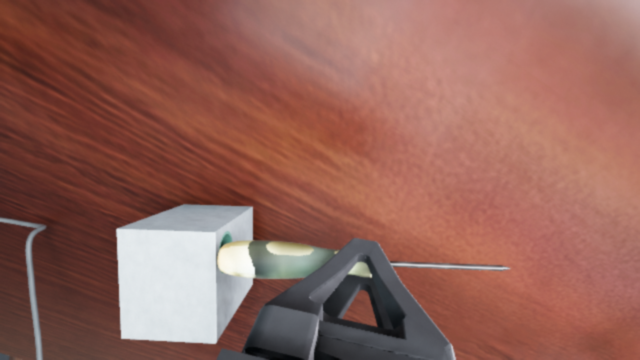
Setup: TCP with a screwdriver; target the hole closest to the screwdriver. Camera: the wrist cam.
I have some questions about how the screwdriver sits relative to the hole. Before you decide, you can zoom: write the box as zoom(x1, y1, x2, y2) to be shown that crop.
zoom(150, 160, 340, 350)
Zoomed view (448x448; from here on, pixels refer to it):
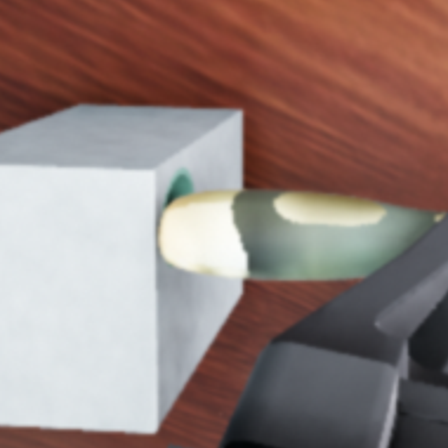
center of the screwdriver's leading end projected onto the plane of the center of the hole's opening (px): [159, 230]
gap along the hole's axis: 1.1 mm
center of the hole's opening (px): [179, 216]
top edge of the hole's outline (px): [183, 174]

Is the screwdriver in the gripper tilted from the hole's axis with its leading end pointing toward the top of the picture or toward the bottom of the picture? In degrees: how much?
0°

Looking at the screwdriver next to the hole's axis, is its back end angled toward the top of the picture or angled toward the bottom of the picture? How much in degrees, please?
0°

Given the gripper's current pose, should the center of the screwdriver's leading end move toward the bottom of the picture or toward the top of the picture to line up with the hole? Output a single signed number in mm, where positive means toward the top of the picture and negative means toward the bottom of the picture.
3.4

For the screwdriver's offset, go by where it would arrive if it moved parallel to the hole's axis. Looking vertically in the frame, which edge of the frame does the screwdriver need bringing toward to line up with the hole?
The top edge

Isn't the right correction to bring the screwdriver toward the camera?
No
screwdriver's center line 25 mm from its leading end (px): [268, 233]
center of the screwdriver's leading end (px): [163, 230]

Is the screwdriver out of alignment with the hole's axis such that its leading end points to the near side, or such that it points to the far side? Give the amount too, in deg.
1° to the near side
